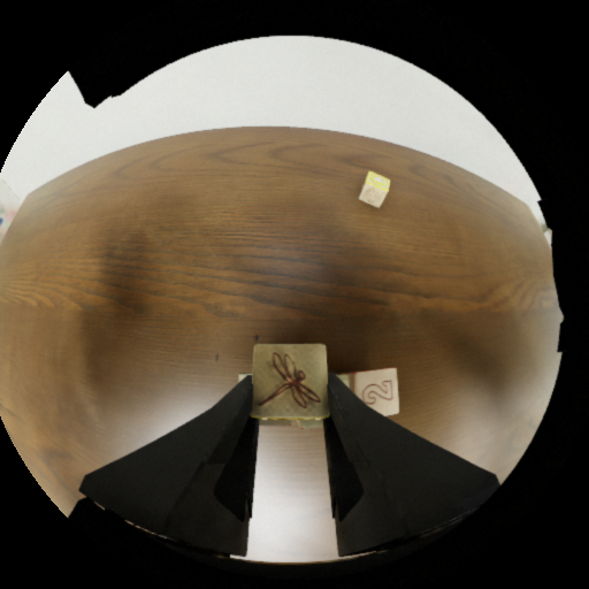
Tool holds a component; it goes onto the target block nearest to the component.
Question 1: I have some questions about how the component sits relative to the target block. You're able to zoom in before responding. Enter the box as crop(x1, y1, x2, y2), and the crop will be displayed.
crop(200, 270, 380, 450)
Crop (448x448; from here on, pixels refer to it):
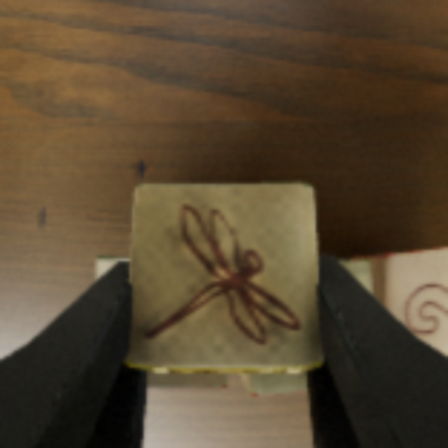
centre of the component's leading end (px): (228, 302)
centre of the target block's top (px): (161, 324)
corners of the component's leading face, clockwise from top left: (159, 232), (297, 231), (303, 371), (154, 372)
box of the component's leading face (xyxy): [154, 231, 303, 372]
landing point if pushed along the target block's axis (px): (225, 299)
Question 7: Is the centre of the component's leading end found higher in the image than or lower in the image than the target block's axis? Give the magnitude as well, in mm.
higher, 6.0 mm
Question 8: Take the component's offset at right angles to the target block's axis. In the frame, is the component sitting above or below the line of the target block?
Above
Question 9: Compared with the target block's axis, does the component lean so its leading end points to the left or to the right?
right
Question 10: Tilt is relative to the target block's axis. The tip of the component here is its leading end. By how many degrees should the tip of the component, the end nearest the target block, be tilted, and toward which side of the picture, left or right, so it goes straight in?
5° to the left
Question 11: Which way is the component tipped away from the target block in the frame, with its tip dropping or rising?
dropping
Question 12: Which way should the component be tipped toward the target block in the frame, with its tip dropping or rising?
rising
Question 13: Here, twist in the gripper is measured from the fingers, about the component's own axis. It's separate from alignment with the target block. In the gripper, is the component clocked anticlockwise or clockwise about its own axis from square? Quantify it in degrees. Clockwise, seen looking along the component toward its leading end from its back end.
clockwise, 1°
